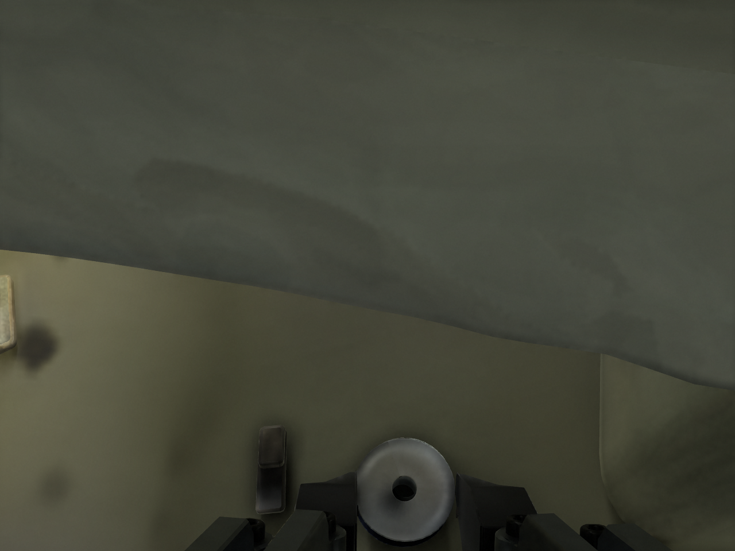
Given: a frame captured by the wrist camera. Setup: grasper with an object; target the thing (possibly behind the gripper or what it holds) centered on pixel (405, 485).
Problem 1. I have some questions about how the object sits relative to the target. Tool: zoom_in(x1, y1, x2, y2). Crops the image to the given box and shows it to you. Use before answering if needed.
zoom_in(320, 371, 500, 551)
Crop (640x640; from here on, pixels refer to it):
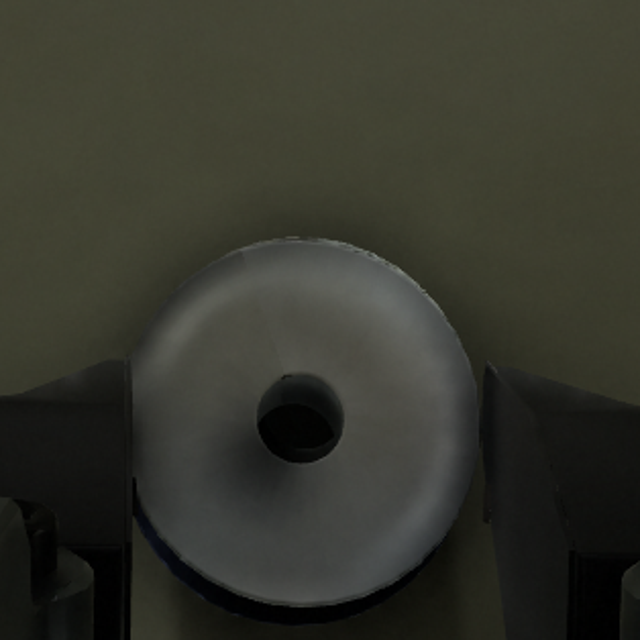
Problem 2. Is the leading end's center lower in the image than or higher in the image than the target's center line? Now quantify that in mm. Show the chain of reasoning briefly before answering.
Leading end at (293,447), target at (304,406)
Gap along the axis ≈ 2.0 mm
Pushed straight on, it lands at (291,451)
Its miss has a component of 45.2 px down in the image
Scale that way ≈ 13.63 px/mm
Offset = 45.2 / 13.63 = 3.3 mm
Answer: lower, 3.3 mm
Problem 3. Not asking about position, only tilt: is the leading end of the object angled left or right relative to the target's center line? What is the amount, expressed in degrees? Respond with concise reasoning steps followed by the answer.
Leading end at (293,447)
10 mm back along its center line: (300,420)
If it were straight, that would be at (303,424)
The difference has a component of 3.2 px left
At about 14.09 px/mm, that's 3.2 / 14.09 = 0.2 mm
Its rear end leans asin(0.2 / 10) = 1° that way, so its leading end points right
Answer: right, 1°
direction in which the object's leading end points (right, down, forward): [-0.01, 0.42, 0.91]
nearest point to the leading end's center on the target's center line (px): (306,401)
